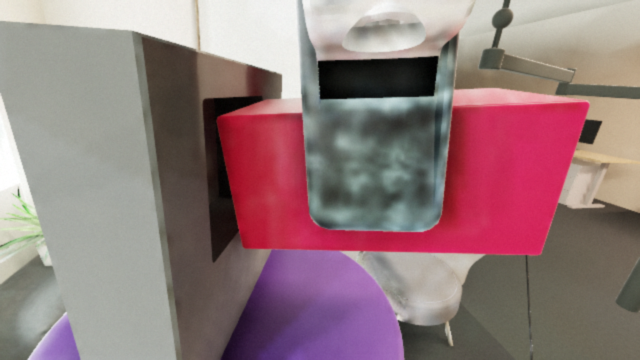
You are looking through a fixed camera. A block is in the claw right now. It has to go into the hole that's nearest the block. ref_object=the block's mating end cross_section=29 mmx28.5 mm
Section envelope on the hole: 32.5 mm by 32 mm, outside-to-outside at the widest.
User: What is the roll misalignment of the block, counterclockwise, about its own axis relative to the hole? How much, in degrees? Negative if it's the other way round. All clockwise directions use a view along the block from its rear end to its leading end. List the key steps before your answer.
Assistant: Across its leading end, its midline runs from [244, 105] to [262, 216]
Matched to the hole, that would run from [246, 105] to [261, 218]
So it's rolled about 4° counterclockwise
=> 4
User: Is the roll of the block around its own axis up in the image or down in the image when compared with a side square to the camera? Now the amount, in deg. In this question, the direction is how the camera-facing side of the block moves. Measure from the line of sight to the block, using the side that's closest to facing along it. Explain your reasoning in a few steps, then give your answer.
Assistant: Across its leading end, its midline runs from [244, 105] to [262, 216]
Square to the camera, that would run from [252, 106] to [256, 223]
So it's rolled about 19° down in the image
=> 19° down
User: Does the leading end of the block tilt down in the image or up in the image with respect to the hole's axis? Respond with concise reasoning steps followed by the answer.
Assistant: Leading end at [254, 165]
50 mm back along its center line: [471, 162]
If it were straight, that would be at [463, 187]
The difference has a component of 25.2 px up in the image
At about 4.4 px/mm, that's 25.2 / 4.4 = 5.7 mm
Its rear end leans asin(5.7 / 50) = 7° that way, so its leading end points down in the image
=> down
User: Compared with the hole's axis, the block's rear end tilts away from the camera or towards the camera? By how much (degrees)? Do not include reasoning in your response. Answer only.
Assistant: 4° towards
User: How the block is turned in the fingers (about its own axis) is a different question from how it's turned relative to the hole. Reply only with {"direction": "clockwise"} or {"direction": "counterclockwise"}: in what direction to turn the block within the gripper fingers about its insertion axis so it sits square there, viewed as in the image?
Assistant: {"direction": "clockwise"}
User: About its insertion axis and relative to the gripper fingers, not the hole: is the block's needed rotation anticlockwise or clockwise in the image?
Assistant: clockwise
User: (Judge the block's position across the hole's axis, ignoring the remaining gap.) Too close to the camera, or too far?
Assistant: Too far.
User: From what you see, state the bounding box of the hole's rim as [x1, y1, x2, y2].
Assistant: [202, 95, 262, 264]
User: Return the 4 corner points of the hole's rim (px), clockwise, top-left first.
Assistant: [202, 98], [262, 95], [261, 201], [212, 264]
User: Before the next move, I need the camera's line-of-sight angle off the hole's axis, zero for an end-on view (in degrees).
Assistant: 70
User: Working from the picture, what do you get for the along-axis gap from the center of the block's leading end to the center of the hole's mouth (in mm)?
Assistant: 2.5
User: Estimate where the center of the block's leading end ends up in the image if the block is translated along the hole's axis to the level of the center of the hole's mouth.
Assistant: [244, 164]
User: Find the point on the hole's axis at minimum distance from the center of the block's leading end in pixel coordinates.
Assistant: [251, 167]
